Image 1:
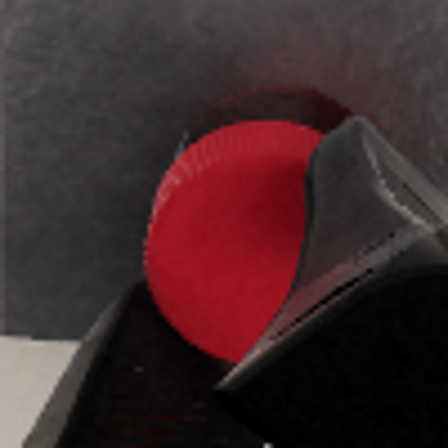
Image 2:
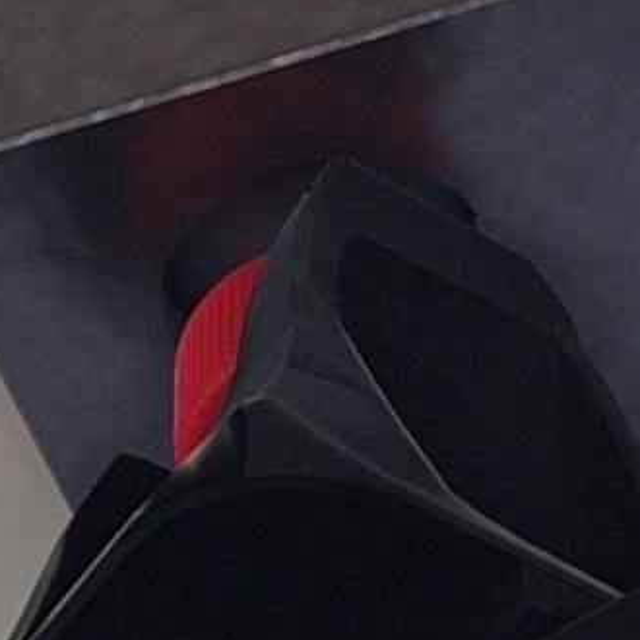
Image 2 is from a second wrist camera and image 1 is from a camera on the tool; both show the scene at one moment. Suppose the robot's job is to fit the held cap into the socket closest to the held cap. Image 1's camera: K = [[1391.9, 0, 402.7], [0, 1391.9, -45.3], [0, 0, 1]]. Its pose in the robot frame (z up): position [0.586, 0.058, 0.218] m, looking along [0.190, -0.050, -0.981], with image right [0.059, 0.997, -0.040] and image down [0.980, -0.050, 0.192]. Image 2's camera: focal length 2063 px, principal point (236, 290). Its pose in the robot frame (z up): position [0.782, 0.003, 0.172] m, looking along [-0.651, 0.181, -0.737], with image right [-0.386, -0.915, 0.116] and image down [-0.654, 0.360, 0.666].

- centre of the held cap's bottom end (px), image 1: (267, 223)
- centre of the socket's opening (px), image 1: (279, 189)
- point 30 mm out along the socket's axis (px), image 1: (247, 278)
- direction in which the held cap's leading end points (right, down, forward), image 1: [-0.05, -0.30, 0.95]
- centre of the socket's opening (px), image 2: (326, 286)
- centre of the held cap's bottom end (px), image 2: (346, 372)
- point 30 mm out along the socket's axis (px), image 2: (380, 529)
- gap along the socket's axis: 11.8 mm
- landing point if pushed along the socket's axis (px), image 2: (326, 283)
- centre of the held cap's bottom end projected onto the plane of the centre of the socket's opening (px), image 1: (278, 192)
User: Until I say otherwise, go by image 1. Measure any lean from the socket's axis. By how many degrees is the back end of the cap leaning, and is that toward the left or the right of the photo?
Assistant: 7°, toward the right.
